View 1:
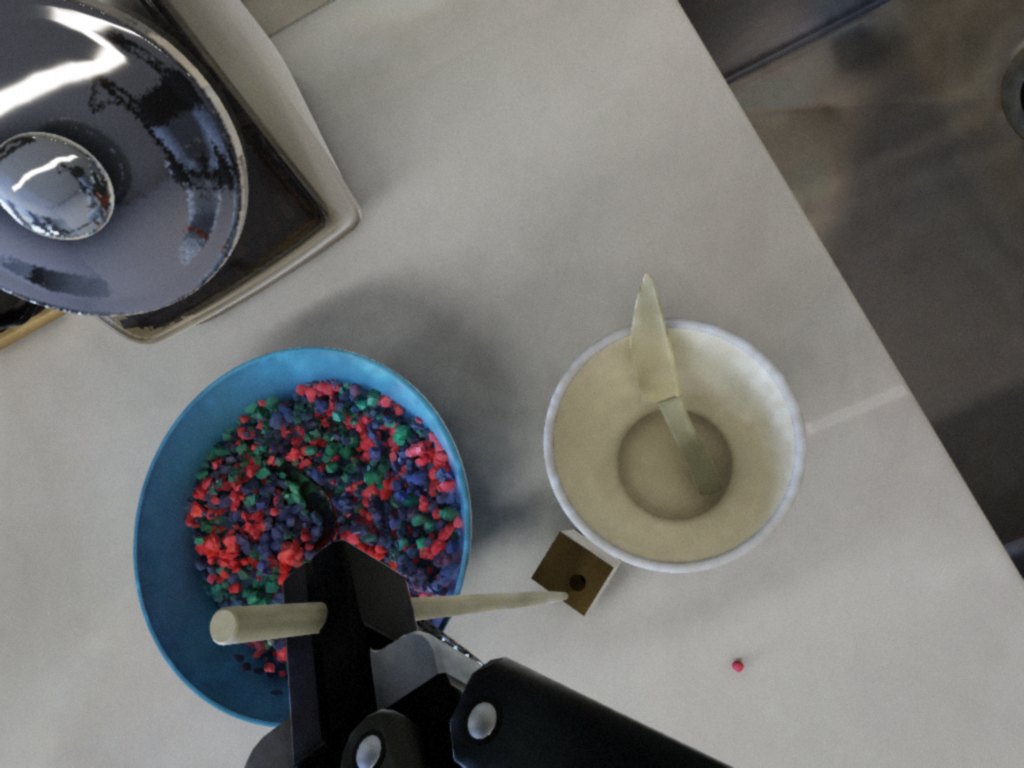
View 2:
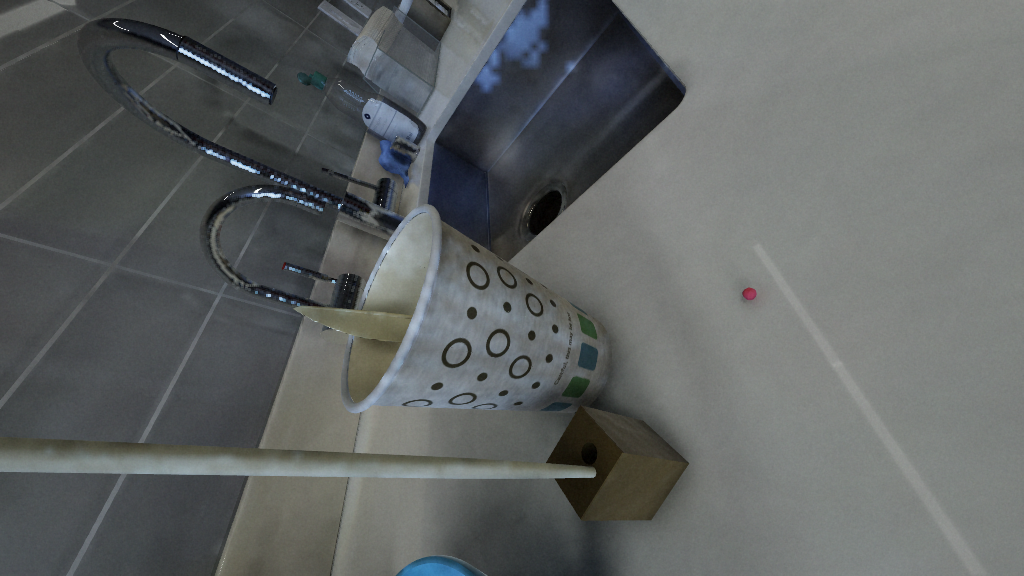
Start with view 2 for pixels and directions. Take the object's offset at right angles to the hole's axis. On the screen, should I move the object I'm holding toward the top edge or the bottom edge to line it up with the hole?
top
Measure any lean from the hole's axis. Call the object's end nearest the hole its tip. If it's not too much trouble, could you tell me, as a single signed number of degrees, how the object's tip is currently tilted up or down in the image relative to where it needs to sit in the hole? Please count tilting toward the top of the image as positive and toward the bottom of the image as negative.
+3°
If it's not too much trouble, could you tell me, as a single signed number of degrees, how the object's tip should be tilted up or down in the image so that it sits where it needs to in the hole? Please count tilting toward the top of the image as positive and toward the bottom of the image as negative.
-3°
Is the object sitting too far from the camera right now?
No
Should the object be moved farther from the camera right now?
Yes
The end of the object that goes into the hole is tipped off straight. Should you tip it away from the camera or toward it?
away
